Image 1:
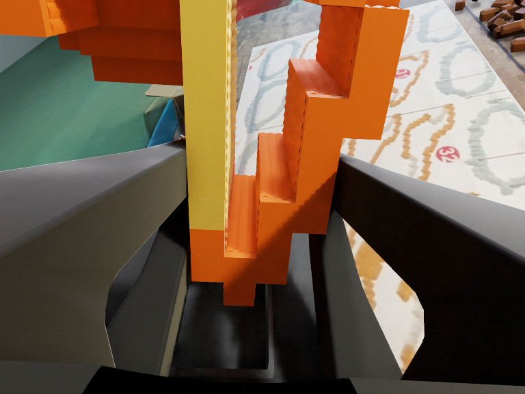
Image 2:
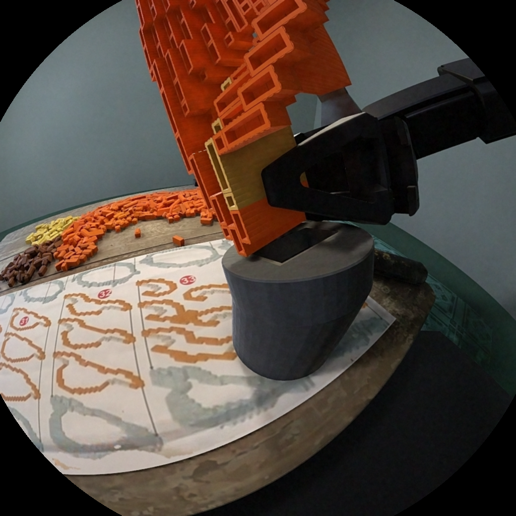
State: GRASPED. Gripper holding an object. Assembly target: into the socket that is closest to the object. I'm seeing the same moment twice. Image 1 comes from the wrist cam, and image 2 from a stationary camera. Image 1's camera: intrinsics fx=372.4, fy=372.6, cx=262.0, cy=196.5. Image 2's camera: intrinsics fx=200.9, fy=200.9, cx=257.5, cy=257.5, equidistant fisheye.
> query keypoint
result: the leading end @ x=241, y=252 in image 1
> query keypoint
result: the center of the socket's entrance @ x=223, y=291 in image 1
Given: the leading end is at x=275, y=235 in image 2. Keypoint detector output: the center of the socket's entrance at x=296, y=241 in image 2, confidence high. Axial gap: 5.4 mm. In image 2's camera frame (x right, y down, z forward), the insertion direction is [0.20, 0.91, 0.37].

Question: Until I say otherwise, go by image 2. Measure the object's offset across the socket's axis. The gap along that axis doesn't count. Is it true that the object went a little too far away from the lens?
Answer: No

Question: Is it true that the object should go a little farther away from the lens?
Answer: Yes
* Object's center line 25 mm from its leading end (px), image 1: x=244, y=170

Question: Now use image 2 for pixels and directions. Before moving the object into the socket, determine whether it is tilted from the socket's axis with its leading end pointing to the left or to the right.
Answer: Right

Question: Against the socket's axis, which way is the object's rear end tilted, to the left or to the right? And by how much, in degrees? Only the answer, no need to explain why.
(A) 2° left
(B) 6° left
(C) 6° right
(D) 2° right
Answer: B
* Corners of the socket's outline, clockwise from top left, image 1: x=190, y=235, x=267, y=238, x=269, y=369, x=160, y=367

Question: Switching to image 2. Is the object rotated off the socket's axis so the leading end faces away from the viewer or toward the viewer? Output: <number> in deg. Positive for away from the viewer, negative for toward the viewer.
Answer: 4

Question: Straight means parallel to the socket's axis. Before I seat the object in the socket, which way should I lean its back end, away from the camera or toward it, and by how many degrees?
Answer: Away from the camera, by 4 degrees.
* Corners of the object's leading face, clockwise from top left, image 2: x=238, y=254, x=296, y=219, x=306, y=220, x=247, y=257
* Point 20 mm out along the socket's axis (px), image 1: x=221, y=234
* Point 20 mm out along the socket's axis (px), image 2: x=289, y=201
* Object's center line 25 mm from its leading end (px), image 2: x=259, y=185
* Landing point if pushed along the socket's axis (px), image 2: x=277, y=246
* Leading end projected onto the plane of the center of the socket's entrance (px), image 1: x=241, y=266

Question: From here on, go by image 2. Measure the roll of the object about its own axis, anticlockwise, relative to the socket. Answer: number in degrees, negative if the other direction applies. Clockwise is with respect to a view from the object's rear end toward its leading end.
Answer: 0

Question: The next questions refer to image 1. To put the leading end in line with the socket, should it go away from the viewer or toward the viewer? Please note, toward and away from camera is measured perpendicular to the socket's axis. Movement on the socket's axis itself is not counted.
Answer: Toward

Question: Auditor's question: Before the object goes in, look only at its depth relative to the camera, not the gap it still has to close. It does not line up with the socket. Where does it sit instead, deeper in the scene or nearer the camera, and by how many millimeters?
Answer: Deeper in the scene, 8.6 mm
